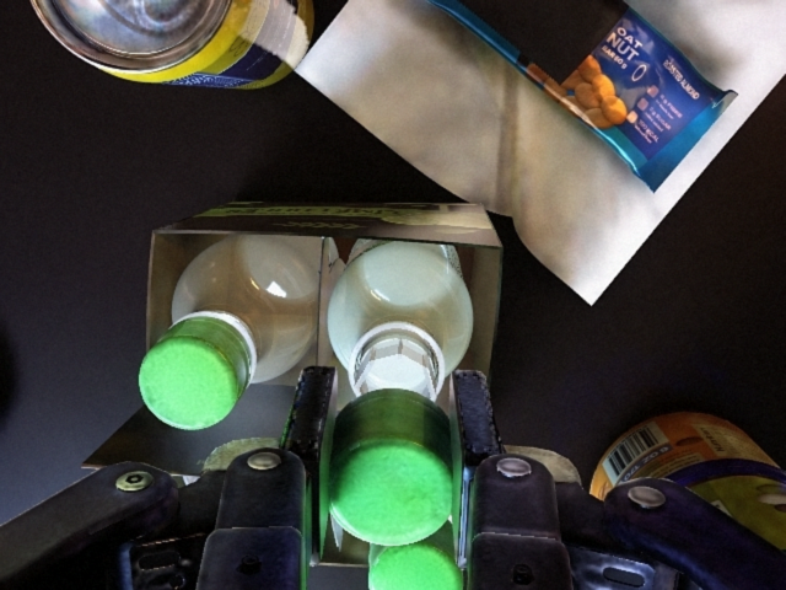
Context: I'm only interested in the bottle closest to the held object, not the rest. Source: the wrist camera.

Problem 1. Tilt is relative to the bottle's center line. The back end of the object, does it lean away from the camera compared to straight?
Yes
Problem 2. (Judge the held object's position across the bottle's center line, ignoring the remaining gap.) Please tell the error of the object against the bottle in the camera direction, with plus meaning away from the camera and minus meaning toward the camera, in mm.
-3 mm
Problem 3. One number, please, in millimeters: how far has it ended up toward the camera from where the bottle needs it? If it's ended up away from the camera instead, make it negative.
+3 mm
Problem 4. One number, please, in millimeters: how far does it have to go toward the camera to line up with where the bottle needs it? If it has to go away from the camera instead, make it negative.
-3 mm
